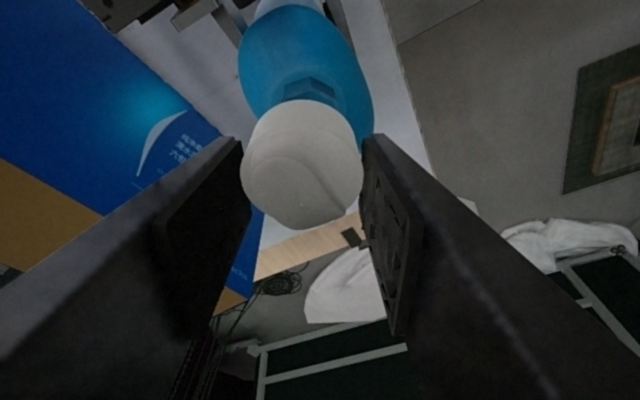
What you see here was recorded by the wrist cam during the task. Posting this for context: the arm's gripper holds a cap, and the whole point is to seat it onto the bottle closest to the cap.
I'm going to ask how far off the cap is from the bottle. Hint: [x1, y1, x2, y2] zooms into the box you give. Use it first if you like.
[190, 50, 420, 280]
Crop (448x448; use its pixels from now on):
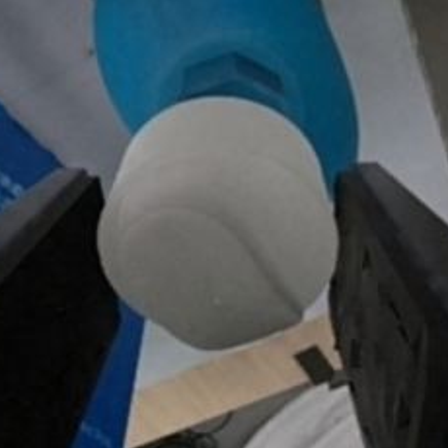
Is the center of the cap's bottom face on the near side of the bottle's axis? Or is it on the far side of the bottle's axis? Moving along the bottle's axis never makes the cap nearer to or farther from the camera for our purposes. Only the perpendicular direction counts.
near side
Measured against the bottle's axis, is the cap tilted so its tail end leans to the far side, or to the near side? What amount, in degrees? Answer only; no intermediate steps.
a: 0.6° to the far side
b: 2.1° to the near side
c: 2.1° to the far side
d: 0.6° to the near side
c
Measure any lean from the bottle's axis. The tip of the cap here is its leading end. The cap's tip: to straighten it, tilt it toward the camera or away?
Away, by 2.1°.
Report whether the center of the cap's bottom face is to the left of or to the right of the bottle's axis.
left
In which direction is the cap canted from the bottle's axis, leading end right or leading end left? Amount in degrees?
right, 2.1°
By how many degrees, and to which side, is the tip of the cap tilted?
2.1° to the right
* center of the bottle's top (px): [230, 142]
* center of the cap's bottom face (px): [222, 195]
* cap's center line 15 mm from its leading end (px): [219, 254]
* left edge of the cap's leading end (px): [121, 196]
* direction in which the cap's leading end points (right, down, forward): [-0.01, -0.67, 0.75]
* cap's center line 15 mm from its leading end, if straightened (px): [223, 251]
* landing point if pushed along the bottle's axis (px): [220, 131]
